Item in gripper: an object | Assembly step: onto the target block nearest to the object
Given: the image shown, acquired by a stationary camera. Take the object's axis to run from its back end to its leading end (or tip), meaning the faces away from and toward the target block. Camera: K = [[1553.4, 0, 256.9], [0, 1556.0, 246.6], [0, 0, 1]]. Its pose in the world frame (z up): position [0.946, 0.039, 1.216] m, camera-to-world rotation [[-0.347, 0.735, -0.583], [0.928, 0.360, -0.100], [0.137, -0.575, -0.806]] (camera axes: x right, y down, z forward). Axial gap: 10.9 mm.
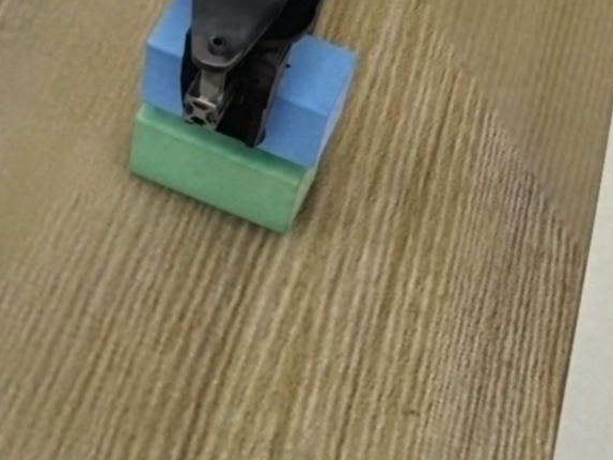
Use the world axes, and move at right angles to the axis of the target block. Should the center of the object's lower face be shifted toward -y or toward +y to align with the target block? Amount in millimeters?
2.9 mm -y

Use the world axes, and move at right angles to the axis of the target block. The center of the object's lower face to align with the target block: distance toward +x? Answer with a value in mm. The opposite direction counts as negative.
-2.9

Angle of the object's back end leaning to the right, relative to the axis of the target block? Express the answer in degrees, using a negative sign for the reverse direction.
0

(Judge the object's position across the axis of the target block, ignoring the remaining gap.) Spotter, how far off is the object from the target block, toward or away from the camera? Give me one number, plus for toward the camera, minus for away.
+3.4 mm

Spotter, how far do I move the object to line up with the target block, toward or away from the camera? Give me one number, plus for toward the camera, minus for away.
-3.4 mm

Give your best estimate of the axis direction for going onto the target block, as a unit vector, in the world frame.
[0.00, 0.00, -1.00]

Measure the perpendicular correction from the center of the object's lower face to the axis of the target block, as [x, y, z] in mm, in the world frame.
[-2.9, -2.9, 0.0]

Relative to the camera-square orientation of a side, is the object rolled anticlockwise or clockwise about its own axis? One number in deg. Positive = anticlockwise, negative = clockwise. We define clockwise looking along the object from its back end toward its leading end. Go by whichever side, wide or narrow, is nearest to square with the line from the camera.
-13

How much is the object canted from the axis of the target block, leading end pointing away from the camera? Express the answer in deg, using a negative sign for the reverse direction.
0

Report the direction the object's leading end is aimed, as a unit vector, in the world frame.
[0.00, -0.01, -1.00]

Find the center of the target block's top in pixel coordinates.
[231, 118]

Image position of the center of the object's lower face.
[241, 106]

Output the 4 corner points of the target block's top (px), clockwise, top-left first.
[166, 58], [328, 119], [299, 181], [132, 117]

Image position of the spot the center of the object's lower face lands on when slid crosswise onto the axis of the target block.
[236, 96]

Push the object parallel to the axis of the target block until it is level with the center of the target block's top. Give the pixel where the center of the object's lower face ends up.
[237, 127]
